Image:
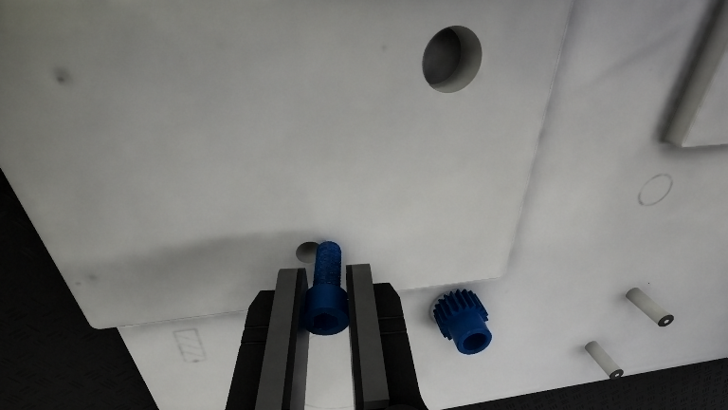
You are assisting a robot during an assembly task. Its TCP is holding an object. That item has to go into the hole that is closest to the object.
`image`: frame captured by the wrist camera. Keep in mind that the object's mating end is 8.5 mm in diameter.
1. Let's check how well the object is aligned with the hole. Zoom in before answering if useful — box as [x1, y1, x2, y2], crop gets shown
[270, 210, 390, 330]
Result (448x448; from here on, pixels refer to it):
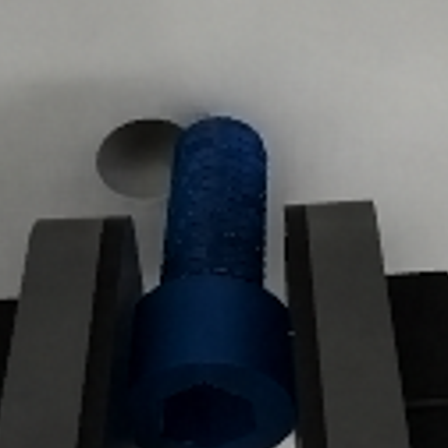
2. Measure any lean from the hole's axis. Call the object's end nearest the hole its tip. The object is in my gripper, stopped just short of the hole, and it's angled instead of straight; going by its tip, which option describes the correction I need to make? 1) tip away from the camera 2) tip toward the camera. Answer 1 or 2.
1
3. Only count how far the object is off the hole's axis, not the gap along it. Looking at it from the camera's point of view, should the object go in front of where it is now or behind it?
behind
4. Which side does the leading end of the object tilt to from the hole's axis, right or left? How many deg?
right, 7 degrees
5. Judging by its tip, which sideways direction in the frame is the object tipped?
Right
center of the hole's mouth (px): (148, 161)
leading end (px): (220, 151)
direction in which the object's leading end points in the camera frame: [-0.05, -0.59, 0.80]
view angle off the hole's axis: 37 degrees
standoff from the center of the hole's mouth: 1.4 mm
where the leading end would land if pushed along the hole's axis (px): (219, 141)
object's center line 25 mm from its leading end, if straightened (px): (248, 354)
